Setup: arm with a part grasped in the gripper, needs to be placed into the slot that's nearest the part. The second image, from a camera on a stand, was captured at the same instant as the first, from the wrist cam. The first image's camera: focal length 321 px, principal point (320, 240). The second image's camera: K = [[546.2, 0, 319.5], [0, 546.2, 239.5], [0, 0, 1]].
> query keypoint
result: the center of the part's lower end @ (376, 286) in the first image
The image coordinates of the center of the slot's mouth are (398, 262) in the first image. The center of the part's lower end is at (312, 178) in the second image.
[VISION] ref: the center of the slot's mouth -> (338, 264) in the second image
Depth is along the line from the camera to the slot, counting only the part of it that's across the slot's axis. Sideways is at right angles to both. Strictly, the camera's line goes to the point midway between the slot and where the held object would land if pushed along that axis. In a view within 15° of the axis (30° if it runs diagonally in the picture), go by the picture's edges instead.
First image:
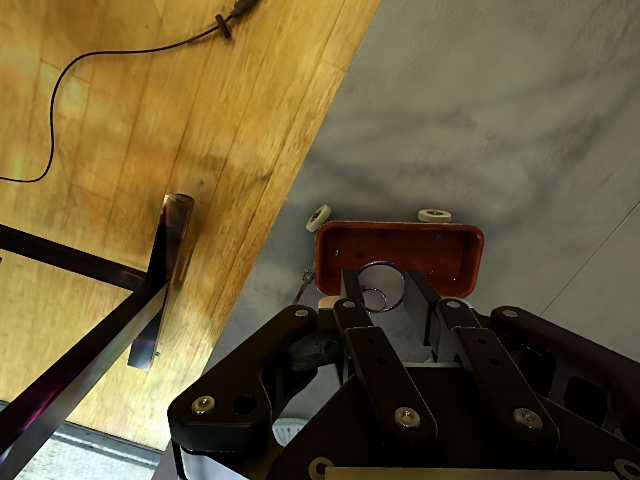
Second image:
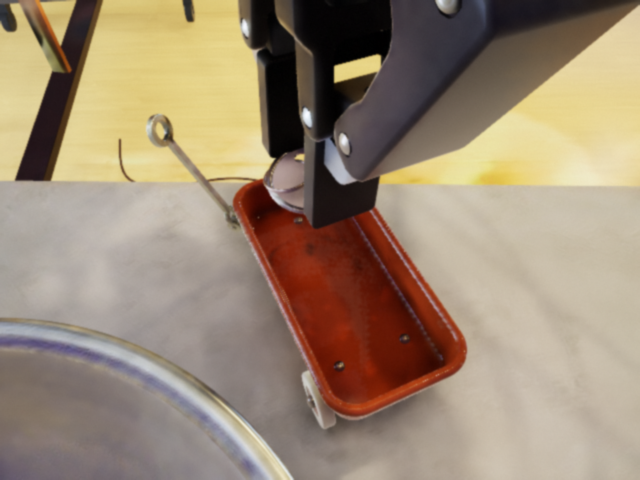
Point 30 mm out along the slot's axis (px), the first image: (410, 286)
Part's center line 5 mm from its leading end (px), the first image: (378, 291)
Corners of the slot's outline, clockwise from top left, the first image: (321, 226), (483, 230), (469, 296), (319, 292)
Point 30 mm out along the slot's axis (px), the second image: (340, 209)
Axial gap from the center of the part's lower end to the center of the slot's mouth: 27.9 mm
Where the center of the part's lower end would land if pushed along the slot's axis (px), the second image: (314, 231)
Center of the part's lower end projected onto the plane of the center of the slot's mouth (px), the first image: (369, 264)

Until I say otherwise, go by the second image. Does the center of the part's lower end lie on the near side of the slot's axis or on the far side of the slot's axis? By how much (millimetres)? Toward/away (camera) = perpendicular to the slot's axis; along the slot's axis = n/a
Far side, 14.8 mm

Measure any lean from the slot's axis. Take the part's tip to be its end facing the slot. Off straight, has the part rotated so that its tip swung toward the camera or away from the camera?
Away from the camera

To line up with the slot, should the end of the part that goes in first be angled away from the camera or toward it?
toward

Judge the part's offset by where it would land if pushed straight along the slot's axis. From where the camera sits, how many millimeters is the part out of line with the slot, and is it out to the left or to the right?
8.8 mm, to the left

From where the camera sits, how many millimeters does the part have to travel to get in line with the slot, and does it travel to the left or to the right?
8.8 mm, to the right

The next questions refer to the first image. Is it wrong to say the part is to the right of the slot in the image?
Yes

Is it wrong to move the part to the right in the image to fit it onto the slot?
No
